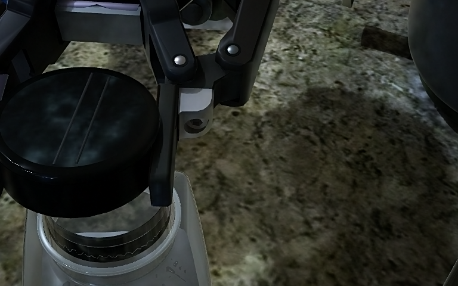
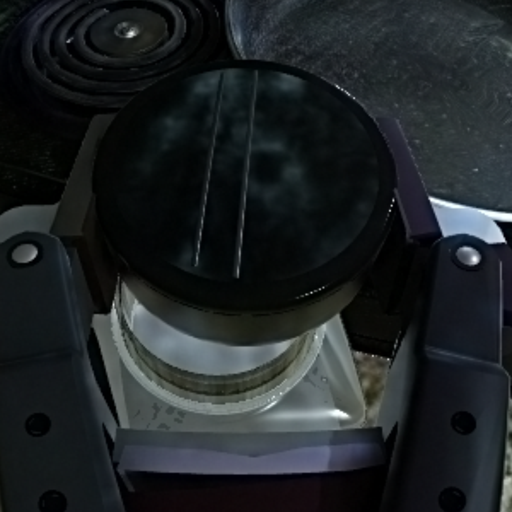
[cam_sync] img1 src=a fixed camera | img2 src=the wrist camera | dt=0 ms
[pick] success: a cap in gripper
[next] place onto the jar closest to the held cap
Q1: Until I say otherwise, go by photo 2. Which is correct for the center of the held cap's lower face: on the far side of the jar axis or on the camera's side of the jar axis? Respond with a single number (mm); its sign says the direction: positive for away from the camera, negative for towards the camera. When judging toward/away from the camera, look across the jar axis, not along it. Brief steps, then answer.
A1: Photo 2: lower end at [243, 218], jar at [216, 280]
Photo 1: lower end at [82, 157], jar at [106, 187]
Let g be the gap along the axis, d the offset away from photo 2's camera, and s the offset to the right in photo 2
s ≈ 5.7 mm
In photo 2 it looks 12.3 mm out along the axis: 0.45 g + 0.89 d - 0.05 s = 12.3
In photo 1 it looks 11.3 mm out along the axis: 0.65 g - 0.73 d + 0.2 s = 11.3
Solving: g = 20.1 mm, d = 4.0 mm
Answer: 4.0
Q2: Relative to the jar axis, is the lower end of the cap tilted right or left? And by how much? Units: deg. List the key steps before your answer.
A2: Lower end at [243, 218]
10 mm back along its center line: [244, 190]
If it were straight, that would be at [245, 189]
The difference has a component of 0.3 px left
At about 5.33 px/mm, that's 0.3 / 5.33 = 0.1 mm
Its top leans asin(0.1 / 10) = 1° that way, so its lower end points right
Answer: 1° right
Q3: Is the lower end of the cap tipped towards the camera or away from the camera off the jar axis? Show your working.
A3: Lower end at [243, 218]
10 mm back along its center line: [244, 190]
If it were straight, that would be at [245, 189]
The difference has a component of 1.6 px towards the camera
At about 4.27 px/mm, that's 1.6 / 4.27 = 0.4 mm
Its top leans asin(0.4 / 10) = 2° that way, so its lower end points away from the camera
Answer: Away
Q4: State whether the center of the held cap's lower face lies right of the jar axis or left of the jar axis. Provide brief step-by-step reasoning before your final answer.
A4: Lower end at [243, 218], jar at [216, 280]
Gap along the axis ≈ 20.0 mm
Pushed straight on, it lands at [241, 265]
Its miss has a component of 24.7 px right
Scale that way ≈ 4.31 px/mm
Offset = 24.7 / 4.31 = 5.7 mm
Answer: Right
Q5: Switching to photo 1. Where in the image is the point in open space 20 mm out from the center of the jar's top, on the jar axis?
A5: [100, 150]
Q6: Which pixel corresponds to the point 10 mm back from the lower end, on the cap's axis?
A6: [78, 136]
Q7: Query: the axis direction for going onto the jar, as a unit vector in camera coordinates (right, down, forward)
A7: [-0.04, 0.70, 0.72]
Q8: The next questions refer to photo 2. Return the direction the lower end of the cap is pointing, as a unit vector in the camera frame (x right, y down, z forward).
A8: [-0.05, 0.61, 0.79]
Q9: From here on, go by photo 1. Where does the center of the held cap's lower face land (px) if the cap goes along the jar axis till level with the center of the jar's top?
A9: [88, 194]
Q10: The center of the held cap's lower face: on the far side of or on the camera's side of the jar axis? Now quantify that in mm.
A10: 2.2 mm to the camera's side
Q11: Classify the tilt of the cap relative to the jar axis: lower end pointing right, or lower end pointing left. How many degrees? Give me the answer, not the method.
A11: 1° left
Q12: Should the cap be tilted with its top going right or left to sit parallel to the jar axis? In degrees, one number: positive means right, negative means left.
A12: -1
